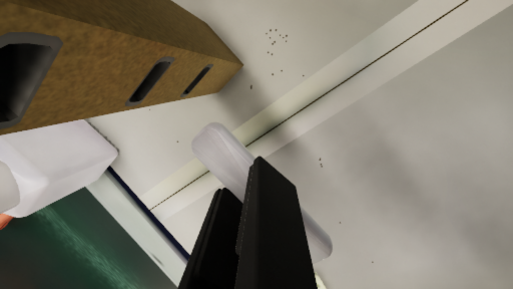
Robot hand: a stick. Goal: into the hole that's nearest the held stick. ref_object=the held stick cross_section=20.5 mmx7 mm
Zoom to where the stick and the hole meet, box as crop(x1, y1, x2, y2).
crop(90, 20, 280, 210)
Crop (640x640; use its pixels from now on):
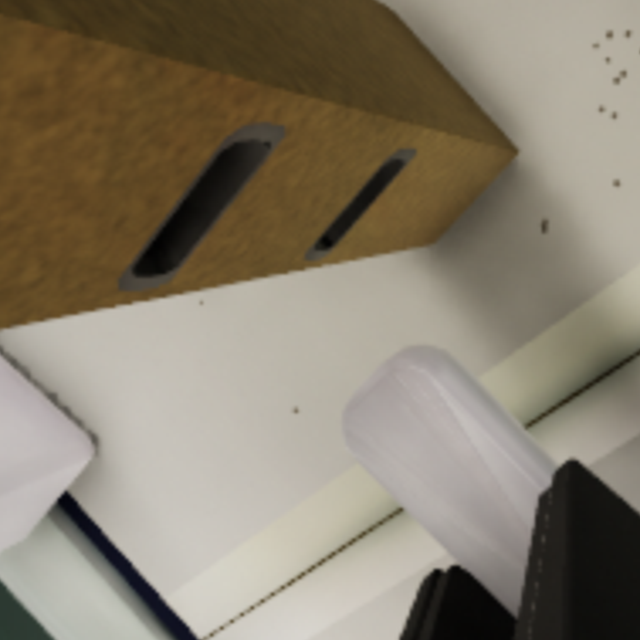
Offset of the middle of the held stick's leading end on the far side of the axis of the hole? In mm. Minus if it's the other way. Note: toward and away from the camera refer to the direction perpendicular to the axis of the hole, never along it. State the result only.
12
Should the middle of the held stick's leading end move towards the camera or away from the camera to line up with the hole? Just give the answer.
towards
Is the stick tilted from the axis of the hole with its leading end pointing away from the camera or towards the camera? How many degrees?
1° towards
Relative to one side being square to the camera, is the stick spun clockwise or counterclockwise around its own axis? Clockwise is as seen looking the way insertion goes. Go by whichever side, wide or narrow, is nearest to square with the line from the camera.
counterclockwise
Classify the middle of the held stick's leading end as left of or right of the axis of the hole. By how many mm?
1 mm right
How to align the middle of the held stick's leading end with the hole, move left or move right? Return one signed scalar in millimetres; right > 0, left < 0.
-1
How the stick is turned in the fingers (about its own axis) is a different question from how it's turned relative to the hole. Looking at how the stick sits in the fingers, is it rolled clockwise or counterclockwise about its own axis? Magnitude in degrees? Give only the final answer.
1° clockwise
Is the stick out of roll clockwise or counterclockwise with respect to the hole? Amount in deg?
5° counterclockwise
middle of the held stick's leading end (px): [370, 375]
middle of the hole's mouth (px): [199, 211]
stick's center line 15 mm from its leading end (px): [447, 454]
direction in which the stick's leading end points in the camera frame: [-0.68, -0.72, -0.12]
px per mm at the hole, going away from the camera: 3.8
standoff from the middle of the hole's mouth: 26 mm
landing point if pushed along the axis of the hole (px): [233, 234]
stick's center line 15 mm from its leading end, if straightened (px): [447, 454]
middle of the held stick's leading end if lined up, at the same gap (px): [357, 372]
